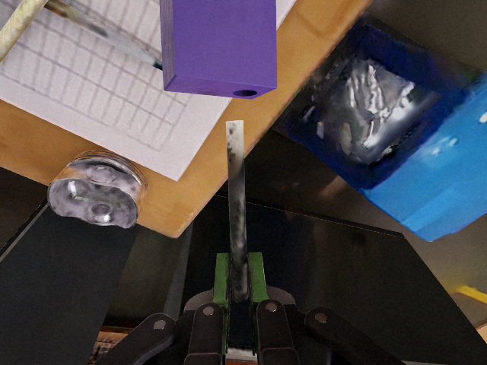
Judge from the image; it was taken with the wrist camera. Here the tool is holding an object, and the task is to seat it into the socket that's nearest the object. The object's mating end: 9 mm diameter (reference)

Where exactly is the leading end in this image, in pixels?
(234, 120)
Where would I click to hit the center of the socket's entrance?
(245, 93)
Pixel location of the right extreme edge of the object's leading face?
(243, 120)
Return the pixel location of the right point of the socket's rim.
(257, 93)
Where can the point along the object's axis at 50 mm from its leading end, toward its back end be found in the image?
(237, 214)
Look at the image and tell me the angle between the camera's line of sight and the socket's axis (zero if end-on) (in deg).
76°
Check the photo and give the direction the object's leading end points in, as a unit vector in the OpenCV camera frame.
[-0.03, -0.98, -0.17]
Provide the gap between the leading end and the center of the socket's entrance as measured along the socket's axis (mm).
14.1 mm
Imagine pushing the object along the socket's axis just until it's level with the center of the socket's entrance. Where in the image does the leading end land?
(233, 92)
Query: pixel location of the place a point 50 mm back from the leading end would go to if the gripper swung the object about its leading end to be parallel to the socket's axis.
(237, 216)
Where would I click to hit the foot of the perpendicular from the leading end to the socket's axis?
(245, 121)
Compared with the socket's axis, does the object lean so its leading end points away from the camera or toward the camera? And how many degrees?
toward, 5°
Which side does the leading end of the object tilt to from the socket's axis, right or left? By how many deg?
0°
